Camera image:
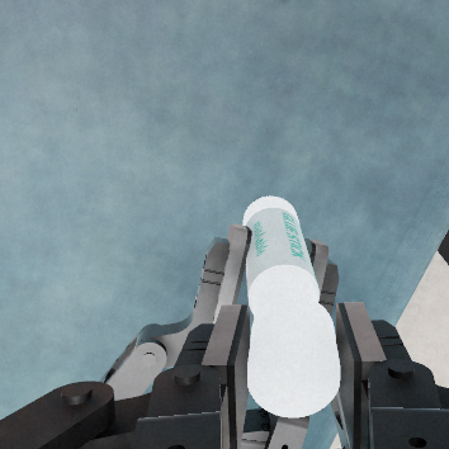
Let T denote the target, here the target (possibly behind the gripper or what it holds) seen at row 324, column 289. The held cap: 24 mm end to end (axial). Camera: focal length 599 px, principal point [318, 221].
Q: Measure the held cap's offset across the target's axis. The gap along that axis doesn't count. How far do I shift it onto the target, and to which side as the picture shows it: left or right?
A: 0.6 mm to the left
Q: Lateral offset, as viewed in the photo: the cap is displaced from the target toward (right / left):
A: Right
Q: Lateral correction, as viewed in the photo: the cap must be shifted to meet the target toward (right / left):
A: Left
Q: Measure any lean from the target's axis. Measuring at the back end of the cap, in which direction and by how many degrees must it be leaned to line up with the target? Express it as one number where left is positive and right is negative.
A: -4°
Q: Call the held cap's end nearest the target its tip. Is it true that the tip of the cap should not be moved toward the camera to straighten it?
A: No
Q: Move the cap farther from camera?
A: Yes
